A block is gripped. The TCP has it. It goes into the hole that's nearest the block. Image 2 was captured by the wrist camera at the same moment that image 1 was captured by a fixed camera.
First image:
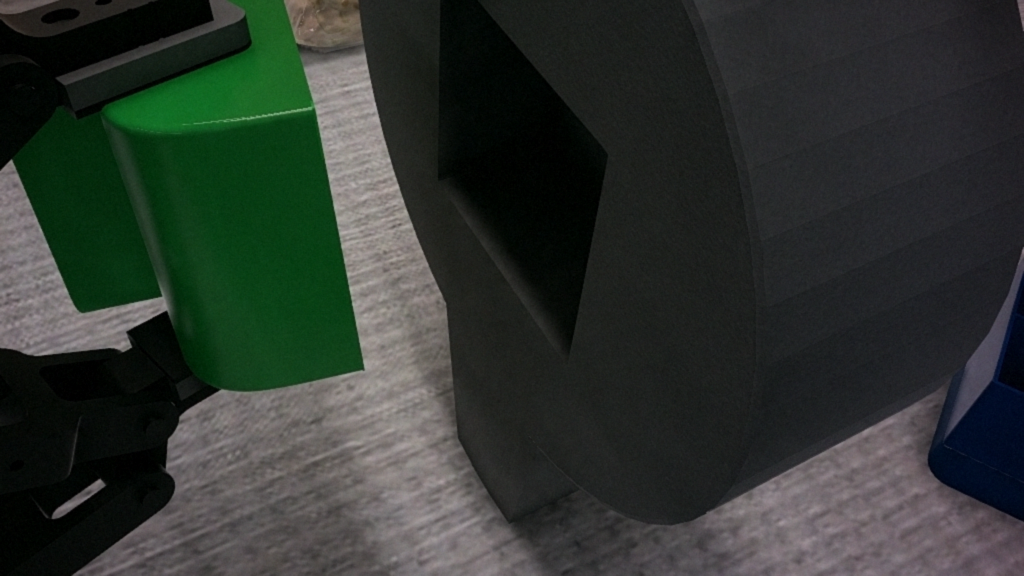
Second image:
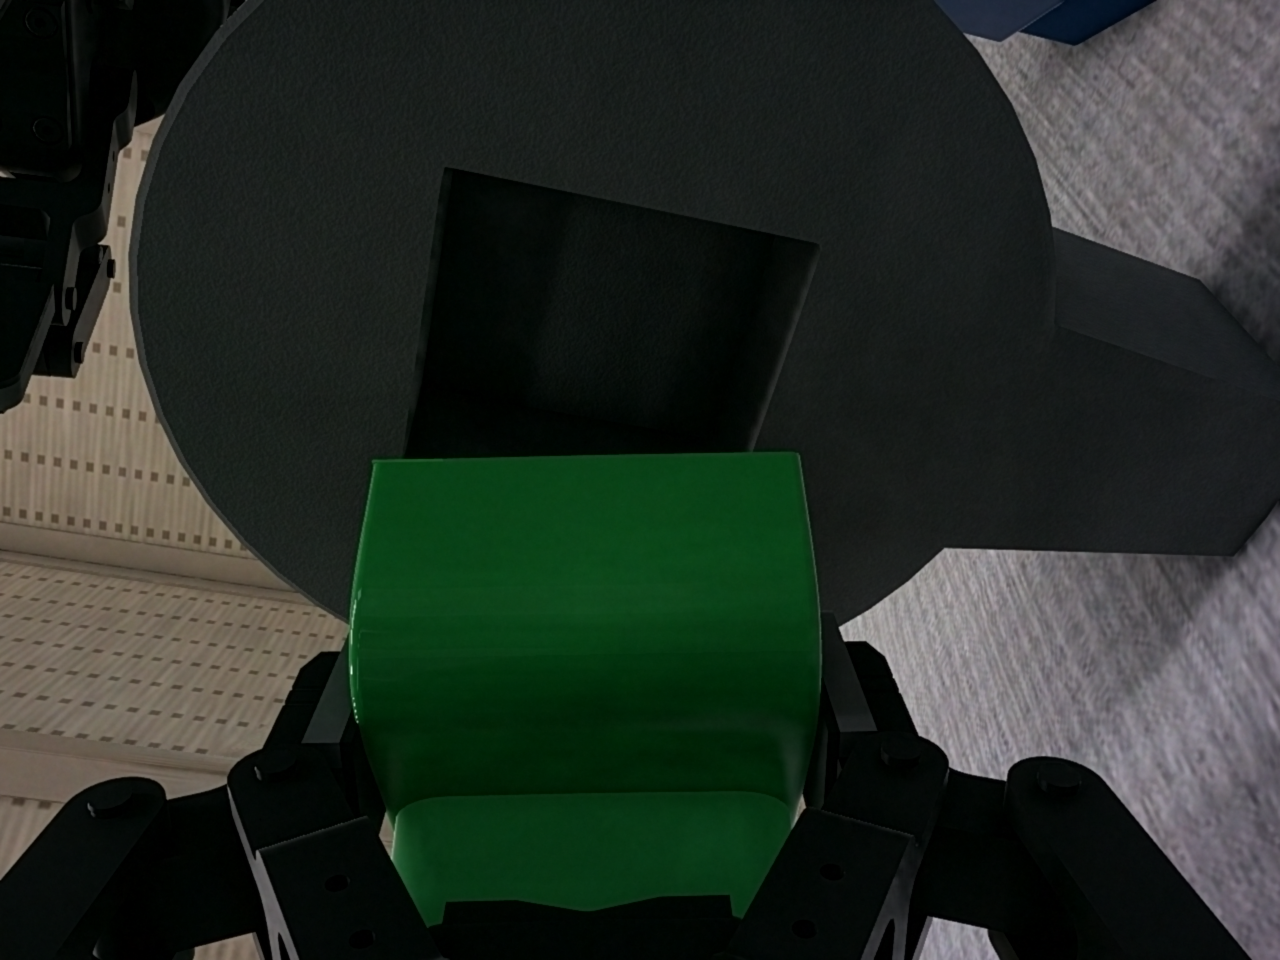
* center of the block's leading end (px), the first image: (320, 169)
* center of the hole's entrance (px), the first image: (506, 170)
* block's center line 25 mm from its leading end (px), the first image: (202, 192)
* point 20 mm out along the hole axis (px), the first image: (422, 198)
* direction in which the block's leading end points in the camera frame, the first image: [0.96, -0.21, 0.19]
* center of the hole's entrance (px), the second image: (598, 371)
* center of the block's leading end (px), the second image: (592, 583)
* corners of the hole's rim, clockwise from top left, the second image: (442, 164), (824, 244), (723, 536), (398, 482)
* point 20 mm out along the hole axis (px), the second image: (597, 432)
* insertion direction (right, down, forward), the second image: [-0.02, -0.59, 0.81]
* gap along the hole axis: 34.7 mm
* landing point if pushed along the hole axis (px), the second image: (593, 463)
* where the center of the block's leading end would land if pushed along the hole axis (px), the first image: (462, 124)

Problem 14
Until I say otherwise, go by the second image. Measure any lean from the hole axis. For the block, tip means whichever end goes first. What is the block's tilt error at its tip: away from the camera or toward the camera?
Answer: The tip is off by 12.8° toward the camera.

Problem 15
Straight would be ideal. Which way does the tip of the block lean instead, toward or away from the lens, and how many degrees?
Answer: Toward the lens, 12.8°

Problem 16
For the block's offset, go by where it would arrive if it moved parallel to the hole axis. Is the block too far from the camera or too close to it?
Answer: Too far from the camera, by 20.5 mm.

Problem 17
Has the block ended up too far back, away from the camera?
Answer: Yes

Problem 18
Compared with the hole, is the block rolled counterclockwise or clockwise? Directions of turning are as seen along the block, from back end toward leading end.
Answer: counterclockwise

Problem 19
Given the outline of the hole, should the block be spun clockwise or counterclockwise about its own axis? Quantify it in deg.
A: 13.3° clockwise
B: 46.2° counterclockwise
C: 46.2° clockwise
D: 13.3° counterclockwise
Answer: A

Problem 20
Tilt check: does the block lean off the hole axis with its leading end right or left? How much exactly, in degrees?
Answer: 0.3° left

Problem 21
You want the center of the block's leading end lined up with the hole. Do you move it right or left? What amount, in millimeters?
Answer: 0.6 mm right

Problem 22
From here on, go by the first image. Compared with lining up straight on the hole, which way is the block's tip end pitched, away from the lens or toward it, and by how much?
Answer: Toward the lens, 10.6°

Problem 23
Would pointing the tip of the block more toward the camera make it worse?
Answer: Yes

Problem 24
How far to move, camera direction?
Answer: 16.3 mm toward the camera.

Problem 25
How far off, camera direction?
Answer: 16.3 mm too far from the camera.
